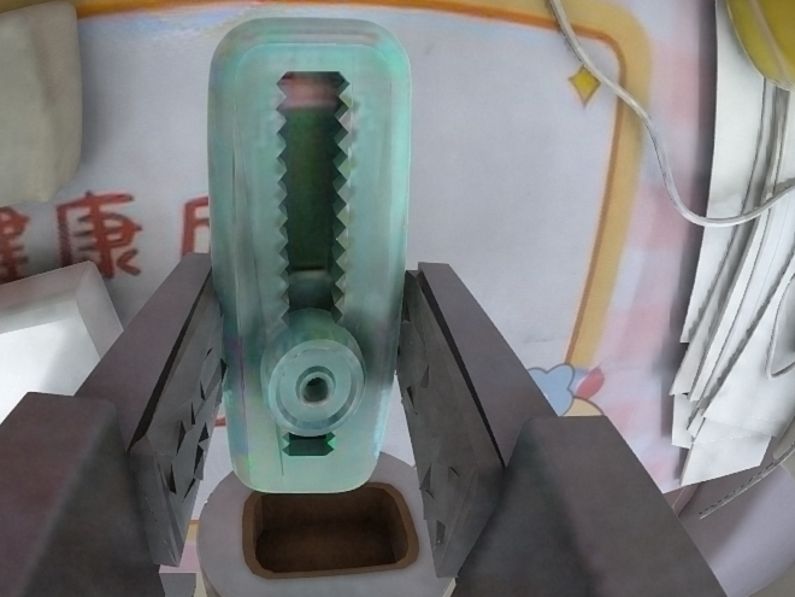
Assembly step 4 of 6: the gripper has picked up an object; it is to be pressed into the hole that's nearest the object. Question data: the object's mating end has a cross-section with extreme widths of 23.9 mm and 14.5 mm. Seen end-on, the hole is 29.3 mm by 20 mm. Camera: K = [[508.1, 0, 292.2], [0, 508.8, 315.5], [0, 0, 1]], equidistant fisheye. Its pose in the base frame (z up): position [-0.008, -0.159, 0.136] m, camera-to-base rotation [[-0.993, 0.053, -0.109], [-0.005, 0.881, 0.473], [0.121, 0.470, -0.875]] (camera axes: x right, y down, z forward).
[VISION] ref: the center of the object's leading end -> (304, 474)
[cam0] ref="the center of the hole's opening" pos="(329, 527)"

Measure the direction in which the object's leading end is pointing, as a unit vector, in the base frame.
[-0.01, 1.00, -0.01]

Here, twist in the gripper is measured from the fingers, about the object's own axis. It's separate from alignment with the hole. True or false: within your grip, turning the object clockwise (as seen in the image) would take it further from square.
False

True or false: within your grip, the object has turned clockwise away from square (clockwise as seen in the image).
False

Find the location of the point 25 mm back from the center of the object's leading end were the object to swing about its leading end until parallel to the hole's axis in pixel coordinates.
(307, 352)

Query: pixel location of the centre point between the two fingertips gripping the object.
(315, 311)

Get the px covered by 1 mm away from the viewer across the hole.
4.0

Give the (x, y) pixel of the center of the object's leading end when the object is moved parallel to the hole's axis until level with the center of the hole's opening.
(302, 527)

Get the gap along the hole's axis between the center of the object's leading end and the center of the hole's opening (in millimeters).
15

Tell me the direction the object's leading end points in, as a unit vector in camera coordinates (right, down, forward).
[0.00, 0.88, 0.48]

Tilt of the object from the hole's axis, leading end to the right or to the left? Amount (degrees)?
0°

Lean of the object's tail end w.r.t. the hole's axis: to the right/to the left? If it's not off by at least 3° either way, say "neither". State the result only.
neither

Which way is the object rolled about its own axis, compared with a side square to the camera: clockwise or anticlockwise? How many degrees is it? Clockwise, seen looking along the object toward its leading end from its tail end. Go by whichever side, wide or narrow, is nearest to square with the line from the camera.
4° anticlockwise

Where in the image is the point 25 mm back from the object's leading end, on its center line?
(306, 353)

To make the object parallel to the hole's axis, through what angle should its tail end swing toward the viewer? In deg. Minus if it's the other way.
-1

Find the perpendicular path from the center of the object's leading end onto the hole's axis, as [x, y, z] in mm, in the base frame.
[-5.0, 0.0, 0.6]

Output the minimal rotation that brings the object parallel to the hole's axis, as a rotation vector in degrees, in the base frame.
[1, 0, 0]

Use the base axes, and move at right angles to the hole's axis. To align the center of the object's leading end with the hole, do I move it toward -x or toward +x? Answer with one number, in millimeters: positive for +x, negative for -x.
-5

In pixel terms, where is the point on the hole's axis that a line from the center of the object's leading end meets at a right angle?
(333, 474)

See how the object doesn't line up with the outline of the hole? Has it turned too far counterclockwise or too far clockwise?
clockwise

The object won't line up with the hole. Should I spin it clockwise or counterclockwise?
Spin it 2° counterclockwise.

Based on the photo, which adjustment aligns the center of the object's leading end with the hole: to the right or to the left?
right
